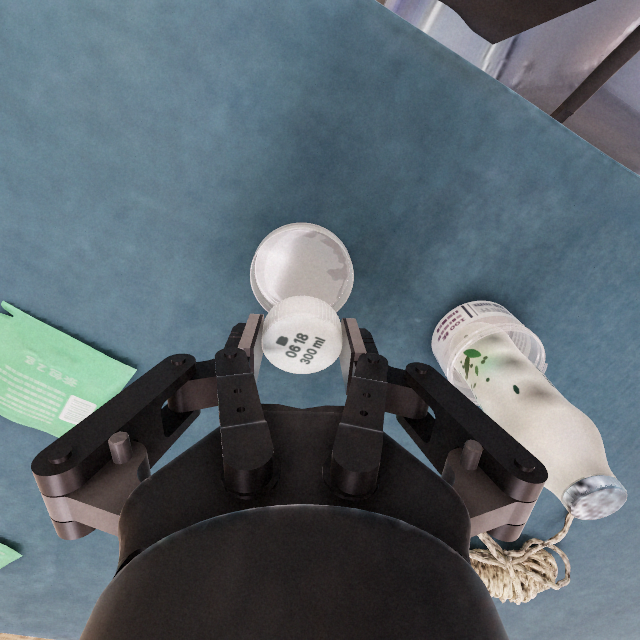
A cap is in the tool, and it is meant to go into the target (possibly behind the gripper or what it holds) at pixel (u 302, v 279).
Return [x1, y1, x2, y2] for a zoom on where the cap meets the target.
[200, 200, 420, 420]
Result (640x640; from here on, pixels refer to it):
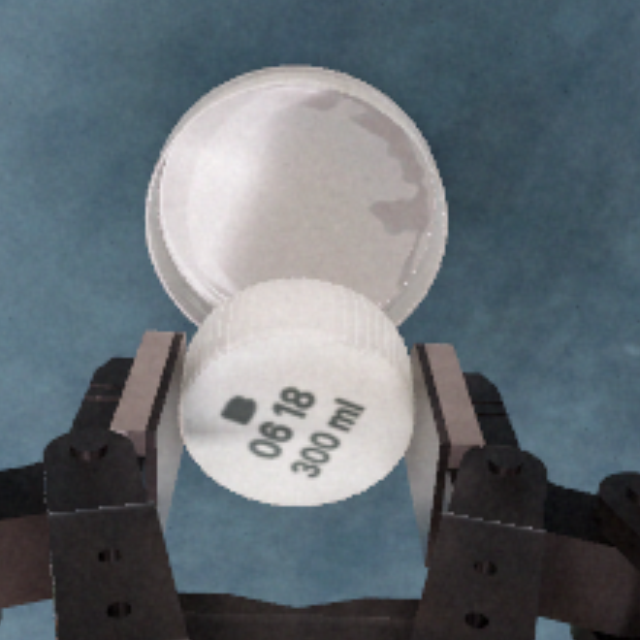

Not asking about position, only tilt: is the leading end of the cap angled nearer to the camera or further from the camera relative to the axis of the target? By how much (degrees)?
nearer, 9 degrees

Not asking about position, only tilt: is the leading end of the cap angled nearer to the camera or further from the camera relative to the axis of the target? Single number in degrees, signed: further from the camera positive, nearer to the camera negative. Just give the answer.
-9

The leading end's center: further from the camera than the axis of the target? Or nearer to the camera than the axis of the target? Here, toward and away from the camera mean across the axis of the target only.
further
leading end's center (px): (298, 364)
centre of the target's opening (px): (297, 230)
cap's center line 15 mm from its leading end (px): (296, 419)
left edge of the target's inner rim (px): (149, 227)
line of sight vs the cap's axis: 39 degrees
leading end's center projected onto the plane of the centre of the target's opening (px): (299, 300)
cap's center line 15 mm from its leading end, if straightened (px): (298, 408)
